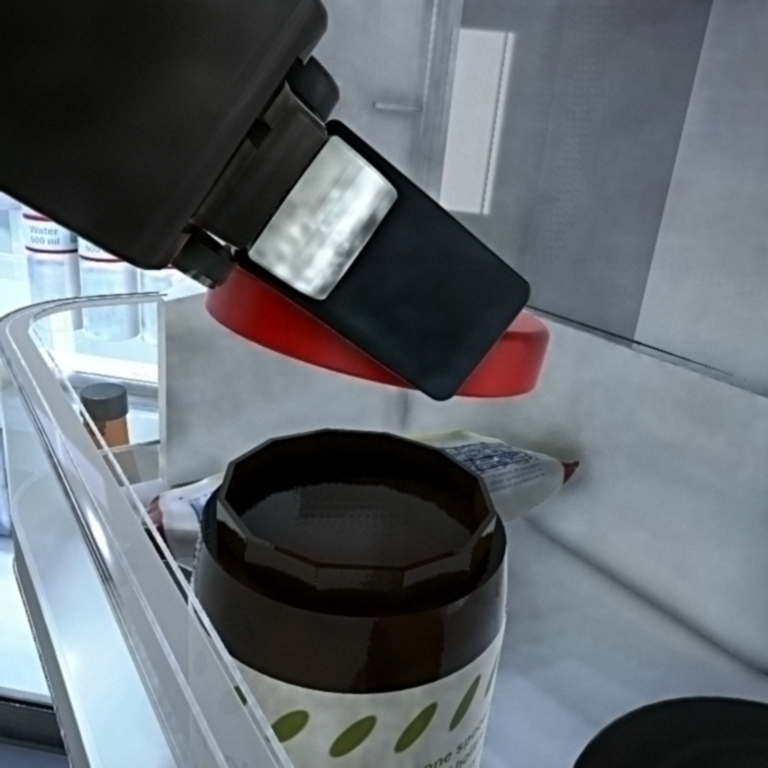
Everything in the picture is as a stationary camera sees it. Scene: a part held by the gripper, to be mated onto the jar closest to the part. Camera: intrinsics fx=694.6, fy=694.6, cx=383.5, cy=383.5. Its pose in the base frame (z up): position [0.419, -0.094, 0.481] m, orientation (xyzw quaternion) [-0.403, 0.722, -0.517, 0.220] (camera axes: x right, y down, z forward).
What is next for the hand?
Swing the part's top 8° left and 6° to the near side, pivoting on its bottom. Then push it straight on.

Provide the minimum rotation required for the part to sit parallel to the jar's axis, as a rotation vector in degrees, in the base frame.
[-10, 0, 0]

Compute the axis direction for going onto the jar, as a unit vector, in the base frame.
[0.00, 0.00, -1.00]

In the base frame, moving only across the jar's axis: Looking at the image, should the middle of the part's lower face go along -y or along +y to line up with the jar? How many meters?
+y, 0.0003 m
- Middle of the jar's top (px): (358, 486)
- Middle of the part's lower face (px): (373, 338)
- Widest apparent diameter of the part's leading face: 341 px
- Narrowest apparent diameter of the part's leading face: 70 px
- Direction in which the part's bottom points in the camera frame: [-0.24, 0.94, 0.26]
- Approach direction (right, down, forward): [-0.10, 0.92, 0.37]
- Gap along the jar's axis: 0.0324 m
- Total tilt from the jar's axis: 10°
